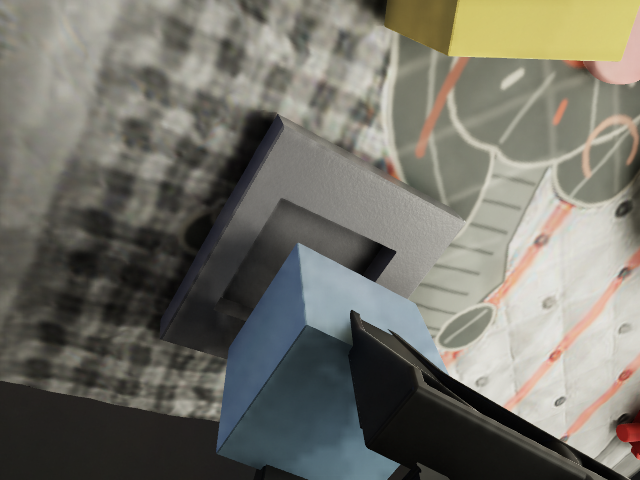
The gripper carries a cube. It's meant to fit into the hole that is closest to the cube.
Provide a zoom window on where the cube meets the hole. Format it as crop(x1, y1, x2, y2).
crop(90, 100, 470, 480)
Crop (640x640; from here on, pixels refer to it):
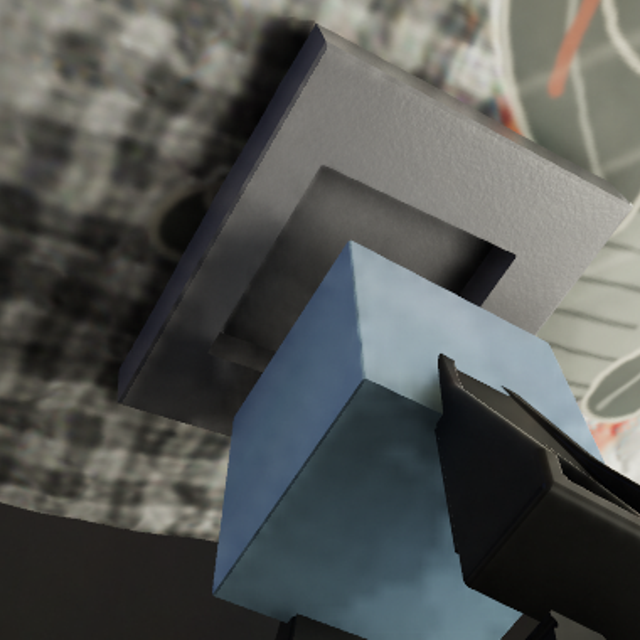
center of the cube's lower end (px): x=390, y=380
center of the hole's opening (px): x=364, y=303
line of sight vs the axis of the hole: 36 degrees
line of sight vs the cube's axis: 34 degrees
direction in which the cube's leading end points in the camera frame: [-0.08, -0.42, 0.91]
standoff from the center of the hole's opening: 14.5 mm
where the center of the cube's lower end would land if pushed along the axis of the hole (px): x=378, y=347
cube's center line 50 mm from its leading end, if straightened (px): x=444, y=528
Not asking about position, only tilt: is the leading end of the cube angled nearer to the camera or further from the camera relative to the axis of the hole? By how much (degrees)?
further, 7 degrees
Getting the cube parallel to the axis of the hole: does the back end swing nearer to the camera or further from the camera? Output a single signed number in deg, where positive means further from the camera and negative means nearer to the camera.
7
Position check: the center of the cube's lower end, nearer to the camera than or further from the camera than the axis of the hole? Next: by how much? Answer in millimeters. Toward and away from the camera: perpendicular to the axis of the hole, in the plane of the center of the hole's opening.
further, 15.5 mm
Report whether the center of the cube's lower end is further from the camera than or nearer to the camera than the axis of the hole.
further
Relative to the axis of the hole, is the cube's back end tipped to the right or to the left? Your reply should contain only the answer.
left
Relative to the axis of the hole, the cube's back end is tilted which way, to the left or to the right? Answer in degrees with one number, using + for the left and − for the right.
6
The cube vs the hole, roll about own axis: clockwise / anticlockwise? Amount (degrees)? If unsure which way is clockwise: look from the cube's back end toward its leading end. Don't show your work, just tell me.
0 degrees
